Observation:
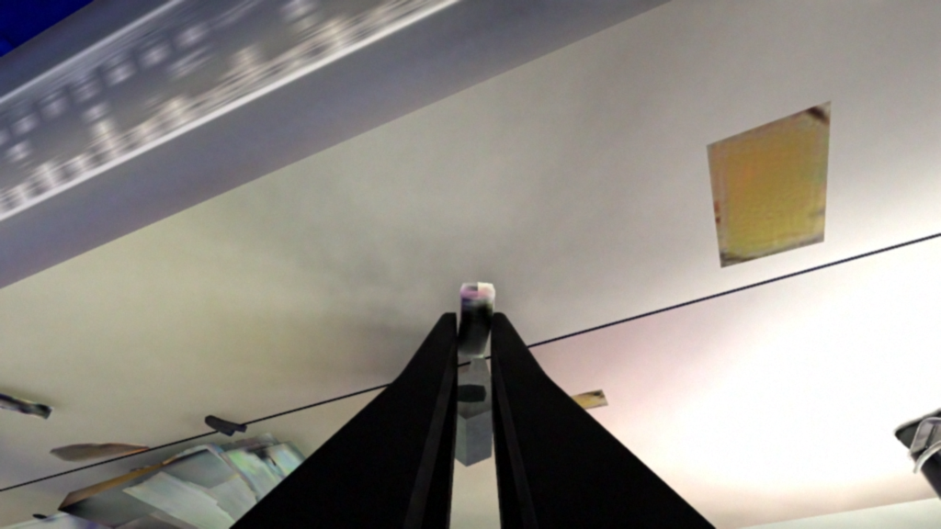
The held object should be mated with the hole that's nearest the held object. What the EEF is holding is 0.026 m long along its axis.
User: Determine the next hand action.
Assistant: Tilt the held object's rear end 3° to the left and 9° away from the viewer, pivoting on its leading end. Move the held object 7.0 mm toward the viewer. Then guide it straight in.
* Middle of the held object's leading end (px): [470, 350]
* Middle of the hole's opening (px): [469, 393]
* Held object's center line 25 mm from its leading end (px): [477, 293]
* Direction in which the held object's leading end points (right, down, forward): [-0.06, 0.63, 0.77]
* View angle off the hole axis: 33°

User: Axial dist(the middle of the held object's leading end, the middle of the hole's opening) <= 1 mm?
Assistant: No
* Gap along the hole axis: 8.9 mm
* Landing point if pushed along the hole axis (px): [470, 370]
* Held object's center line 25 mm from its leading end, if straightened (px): [470, 279]
